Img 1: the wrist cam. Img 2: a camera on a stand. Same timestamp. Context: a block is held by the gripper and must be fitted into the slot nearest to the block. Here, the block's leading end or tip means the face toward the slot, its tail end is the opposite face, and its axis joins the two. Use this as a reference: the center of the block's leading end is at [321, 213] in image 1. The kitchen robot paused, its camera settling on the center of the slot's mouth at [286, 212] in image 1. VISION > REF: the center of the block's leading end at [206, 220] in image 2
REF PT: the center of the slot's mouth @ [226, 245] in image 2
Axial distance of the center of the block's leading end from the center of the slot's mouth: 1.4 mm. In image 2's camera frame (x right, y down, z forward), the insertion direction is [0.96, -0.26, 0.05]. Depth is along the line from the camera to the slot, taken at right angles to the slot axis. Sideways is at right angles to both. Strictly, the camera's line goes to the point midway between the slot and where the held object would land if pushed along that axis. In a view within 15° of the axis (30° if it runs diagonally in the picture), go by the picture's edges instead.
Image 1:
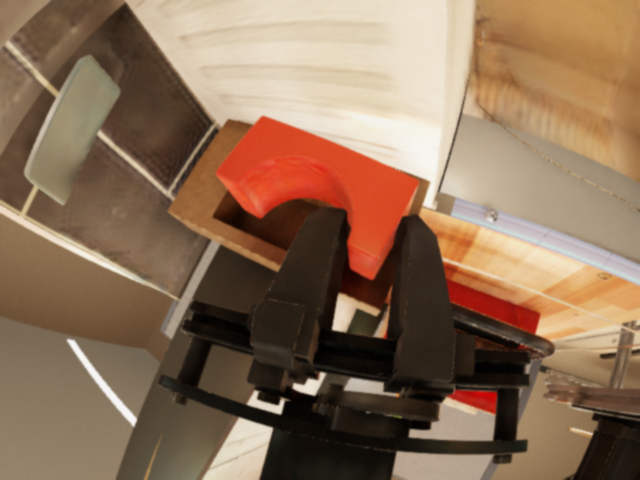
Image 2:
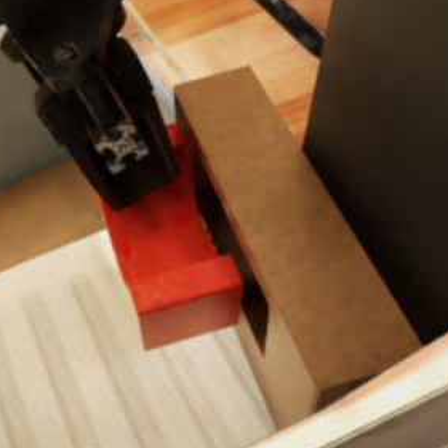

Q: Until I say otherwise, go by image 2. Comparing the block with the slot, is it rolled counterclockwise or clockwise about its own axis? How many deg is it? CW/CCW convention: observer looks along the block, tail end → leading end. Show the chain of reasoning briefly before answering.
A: Across its leading end, its midline runs from [176, 148] to [241, 305]
Matched to the slot, that would run from [176, 154] to [242, 300]
So it's rolled about 6° clockwise
Answer: 6° clockwise

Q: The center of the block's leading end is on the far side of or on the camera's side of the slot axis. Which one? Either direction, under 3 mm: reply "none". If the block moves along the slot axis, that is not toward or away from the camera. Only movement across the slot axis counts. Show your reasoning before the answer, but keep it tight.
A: Image 2: leading end at [206, 220], slot at [226, 245]
Image 1: leading end at [321, 213], slot at [286, 212]
Let g be the gap along the axis, d the offset away from image 2's camera, and s the offset downward in image 2
s ≈ -8.8 mm
In image 2 it looks 3.8 mm out along the axis: 0.98 g + 0.2 d = 3.8
In image 1 it looks 12.2 mm across the axis (right is positive): 1.0 d - 0.02 s = 12.2
Solving: g = 1.4 mm, d = 12.0 mm
Answer: far side

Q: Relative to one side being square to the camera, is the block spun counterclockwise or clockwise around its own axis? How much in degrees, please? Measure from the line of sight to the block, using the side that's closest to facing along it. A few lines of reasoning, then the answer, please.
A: Across its leading end, its midline runs from [176, 148] to [241, 305]
Square to the camera, that would run from [179, 127] to [234, 315]
So it's rolled about 30° counterclockwise
Answer: 30° counterclockwise
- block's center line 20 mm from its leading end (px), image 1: [314, 189]
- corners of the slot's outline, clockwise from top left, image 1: [244, 163], [370, 209], [340, 274], [211, 217]
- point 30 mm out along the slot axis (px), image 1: [266, 175]
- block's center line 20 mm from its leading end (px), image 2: [145, 238]
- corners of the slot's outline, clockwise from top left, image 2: [191, 140], [269, 306], [264, 359], [195, 200]
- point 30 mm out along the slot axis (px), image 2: [128, 272]
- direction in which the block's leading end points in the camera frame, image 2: [0.96, -0.27, 0.05]
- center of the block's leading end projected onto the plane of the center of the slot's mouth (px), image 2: [210, 219]
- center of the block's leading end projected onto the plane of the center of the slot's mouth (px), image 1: [322, 214]

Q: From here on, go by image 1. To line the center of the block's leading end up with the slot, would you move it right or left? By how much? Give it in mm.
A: 13.1 mm left
